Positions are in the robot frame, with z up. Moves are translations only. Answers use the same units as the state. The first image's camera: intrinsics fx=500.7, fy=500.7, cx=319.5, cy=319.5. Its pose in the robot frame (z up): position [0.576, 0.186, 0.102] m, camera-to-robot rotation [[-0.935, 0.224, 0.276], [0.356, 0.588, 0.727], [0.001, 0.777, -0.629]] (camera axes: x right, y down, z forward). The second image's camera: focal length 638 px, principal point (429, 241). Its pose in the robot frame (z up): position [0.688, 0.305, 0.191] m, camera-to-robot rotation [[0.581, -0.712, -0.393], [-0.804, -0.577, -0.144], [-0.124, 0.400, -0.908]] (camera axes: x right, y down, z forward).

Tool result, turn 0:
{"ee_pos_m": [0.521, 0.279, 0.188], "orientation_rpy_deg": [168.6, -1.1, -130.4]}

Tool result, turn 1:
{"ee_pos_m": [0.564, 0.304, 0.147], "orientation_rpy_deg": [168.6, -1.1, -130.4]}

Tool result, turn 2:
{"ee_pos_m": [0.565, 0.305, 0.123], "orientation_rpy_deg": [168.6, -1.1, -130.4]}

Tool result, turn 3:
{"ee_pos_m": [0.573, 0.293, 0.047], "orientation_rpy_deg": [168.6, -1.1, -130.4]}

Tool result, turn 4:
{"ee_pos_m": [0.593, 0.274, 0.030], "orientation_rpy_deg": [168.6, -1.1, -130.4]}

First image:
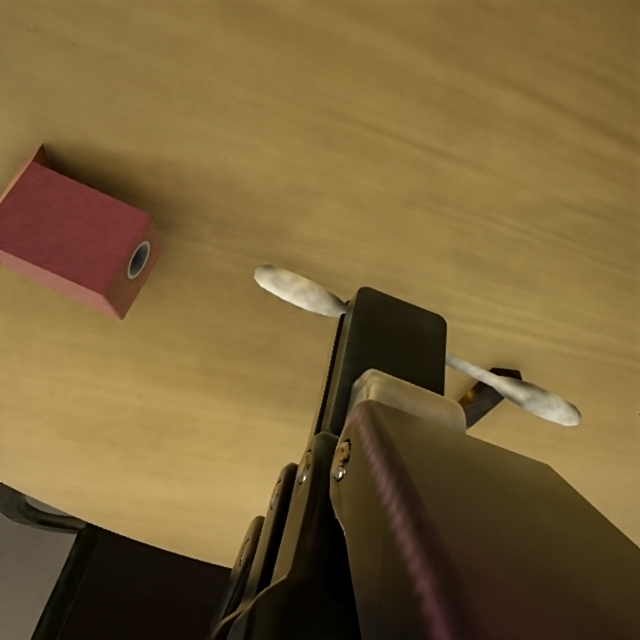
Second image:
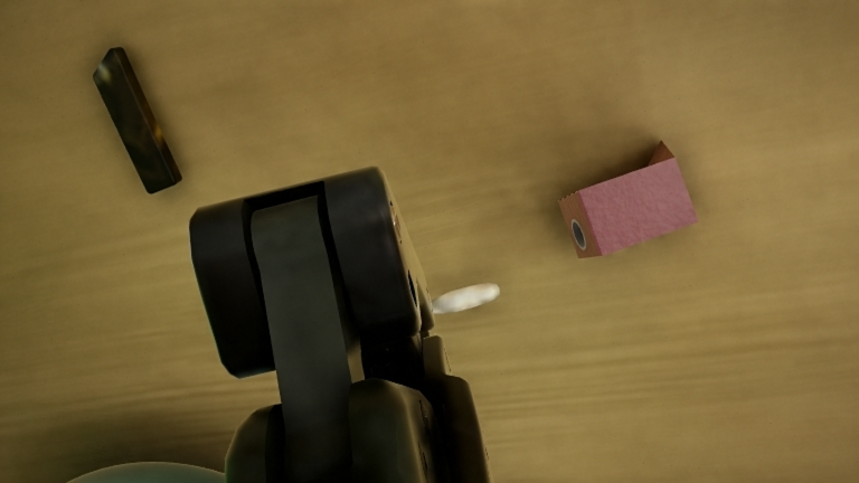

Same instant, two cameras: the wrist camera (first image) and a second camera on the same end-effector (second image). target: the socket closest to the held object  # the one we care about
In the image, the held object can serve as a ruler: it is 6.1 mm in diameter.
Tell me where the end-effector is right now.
[0.593, 0.274, 0.030]
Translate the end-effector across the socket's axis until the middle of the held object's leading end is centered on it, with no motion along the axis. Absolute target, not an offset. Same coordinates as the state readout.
[0.599, 0.281, 0.033]
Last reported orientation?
[168.6, -1.1, -130.4]
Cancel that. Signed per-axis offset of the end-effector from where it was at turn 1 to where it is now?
[0.029, -0.030, -0.117]
